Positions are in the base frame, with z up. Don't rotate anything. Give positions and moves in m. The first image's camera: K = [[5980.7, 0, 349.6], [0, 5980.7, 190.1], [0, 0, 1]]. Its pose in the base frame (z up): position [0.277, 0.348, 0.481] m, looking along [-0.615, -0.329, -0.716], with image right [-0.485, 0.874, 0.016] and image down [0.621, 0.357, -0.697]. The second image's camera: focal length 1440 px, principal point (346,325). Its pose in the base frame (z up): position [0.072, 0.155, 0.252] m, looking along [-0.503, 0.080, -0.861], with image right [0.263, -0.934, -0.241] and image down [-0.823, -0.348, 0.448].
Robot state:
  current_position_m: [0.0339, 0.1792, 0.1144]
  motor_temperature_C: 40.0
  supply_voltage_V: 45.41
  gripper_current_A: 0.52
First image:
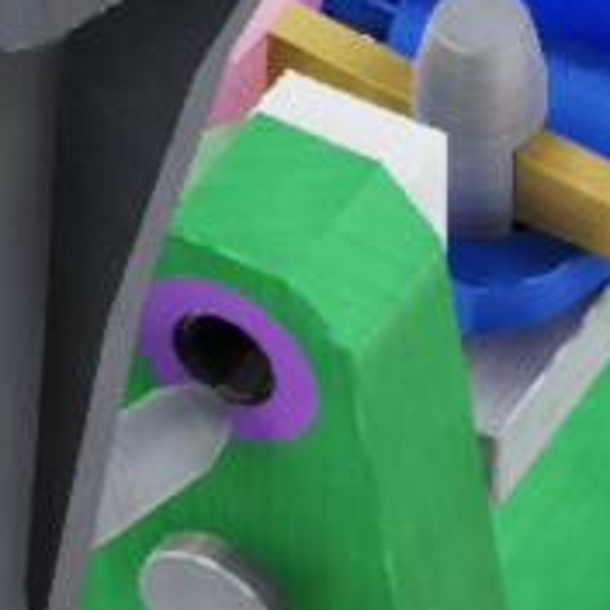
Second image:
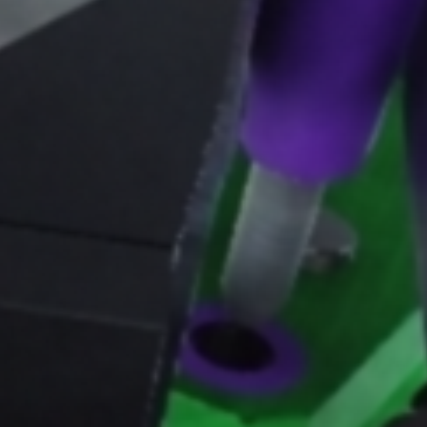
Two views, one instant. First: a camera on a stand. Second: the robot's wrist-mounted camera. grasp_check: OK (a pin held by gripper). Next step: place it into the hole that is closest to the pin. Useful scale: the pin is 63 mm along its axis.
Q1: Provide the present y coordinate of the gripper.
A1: 0.1792 m
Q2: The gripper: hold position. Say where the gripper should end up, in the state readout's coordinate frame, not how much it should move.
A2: [0.0339, 0.1792, 0.1144]
